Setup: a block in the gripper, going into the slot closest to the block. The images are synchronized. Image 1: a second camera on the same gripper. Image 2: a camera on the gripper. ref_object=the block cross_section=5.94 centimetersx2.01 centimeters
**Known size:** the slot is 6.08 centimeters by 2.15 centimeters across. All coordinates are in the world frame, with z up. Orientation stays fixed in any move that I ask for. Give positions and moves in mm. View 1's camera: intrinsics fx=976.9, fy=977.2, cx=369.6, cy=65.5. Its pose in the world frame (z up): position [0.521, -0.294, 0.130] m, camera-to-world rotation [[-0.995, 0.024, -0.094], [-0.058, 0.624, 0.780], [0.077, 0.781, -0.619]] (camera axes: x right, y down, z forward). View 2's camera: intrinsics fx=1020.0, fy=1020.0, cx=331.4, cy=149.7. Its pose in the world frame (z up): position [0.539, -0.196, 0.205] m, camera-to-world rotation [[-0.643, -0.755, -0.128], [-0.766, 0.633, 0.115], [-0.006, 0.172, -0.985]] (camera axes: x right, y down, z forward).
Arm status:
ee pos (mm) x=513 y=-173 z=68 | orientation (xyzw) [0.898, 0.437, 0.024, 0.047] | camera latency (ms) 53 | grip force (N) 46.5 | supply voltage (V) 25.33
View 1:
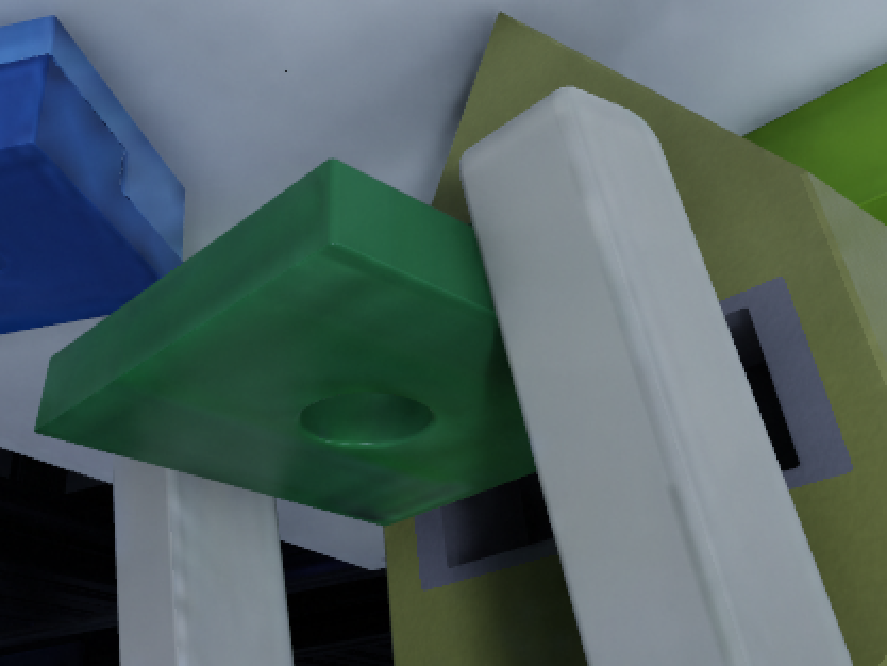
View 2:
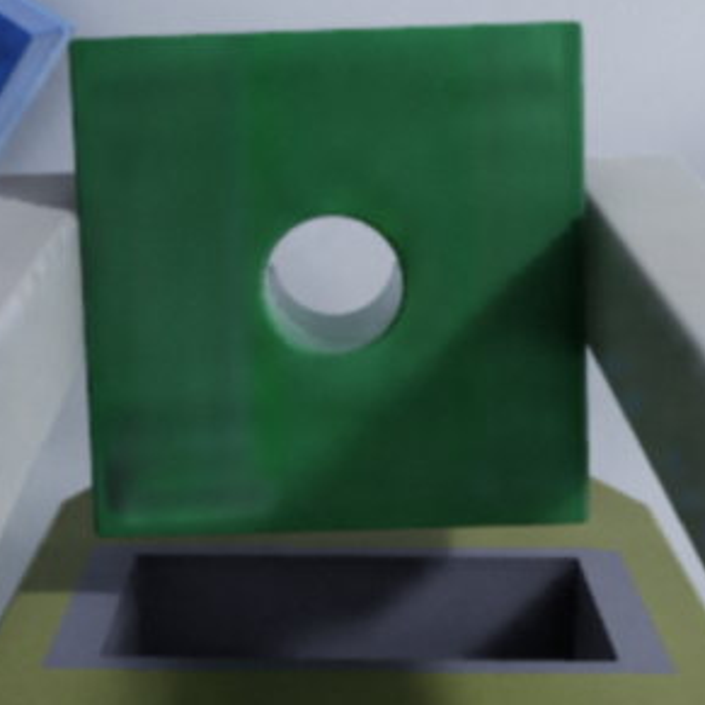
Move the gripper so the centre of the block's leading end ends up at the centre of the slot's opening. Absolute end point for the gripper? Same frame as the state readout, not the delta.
x=502 y=-167 z=72

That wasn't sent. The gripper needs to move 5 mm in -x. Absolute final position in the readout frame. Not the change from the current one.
x=508 y=-173 z=68
